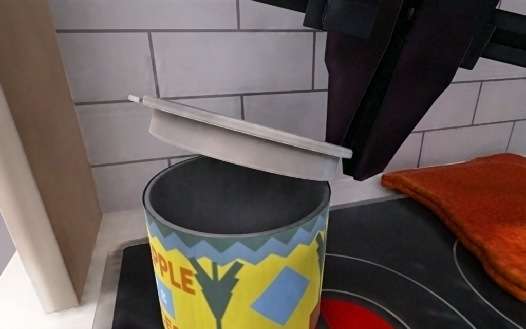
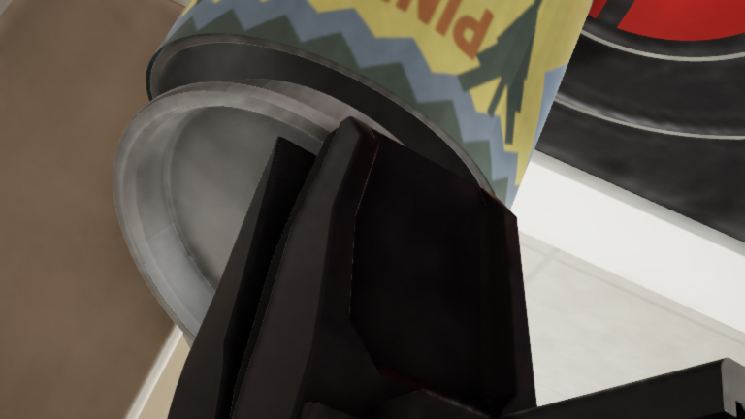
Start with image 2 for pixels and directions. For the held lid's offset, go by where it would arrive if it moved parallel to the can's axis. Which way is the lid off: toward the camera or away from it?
Toward the camera, 1.4 mm.

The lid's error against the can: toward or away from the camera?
Toward

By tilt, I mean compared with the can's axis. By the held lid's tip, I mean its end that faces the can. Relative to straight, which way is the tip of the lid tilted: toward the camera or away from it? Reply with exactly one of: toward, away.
away

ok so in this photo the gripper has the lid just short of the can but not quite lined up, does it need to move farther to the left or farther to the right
farther to the left

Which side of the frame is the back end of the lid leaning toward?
Left

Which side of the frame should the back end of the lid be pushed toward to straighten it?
Right

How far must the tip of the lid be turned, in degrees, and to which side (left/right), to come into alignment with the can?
13 degrees, left
